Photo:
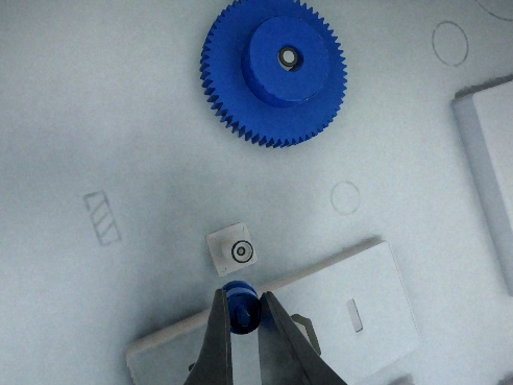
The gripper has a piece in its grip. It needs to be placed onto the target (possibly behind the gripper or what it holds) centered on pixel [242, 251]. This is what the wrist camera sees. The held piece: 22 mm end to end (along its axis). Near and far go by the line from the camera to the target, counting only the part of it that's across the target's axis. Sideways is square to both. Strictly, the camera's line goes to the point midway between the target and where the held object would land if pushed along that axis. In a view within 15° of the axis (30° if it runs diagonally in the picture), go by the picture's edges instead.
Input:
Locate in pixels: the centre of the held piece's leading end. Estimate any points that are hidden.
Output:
(237, 300)
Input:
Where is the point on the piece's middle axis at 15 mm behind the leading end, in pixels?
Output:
(242, 313)
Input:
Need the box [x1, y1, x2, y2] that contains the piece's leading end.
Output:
[216, 280, 257, 321]
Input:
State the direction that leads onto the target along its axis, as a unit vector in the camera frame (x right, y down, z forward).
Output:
[-0.30, 0.05, 0.95]
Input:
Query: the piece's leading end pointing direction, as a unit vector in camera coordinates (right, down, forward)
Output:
[-0.13, 0.00, 0.99]
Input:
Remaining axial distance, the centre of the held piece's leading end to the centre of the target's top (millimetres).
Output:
4 mm
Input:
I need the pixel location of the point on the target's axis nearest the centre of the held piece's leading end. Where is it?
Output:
(245, 252)
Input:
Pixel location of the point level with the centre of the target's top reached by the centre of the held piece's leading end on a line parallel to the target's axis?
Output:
(234, 298)
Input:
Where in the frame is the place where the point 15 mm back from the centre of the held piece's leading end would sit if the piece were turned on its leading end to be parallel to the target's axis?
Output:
(250, 310)
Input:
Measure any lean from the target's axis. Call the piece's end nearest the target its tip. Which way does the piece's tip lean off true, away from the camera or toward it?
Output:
Away
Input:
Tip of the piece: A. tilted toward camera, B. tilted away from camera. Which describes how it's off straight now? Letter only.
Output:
B
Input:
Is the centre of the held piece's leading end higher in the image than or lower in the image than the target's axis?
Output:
lower
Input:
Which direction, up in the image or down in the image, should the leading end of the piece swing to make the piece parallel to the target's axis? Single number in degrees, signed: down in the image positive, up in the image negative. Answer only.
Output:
7
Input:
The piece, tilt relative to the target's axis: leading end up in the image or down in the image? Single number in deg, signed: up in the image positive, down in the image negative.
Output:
7
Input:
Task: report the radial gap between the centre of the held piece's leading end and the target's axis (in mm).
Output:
17
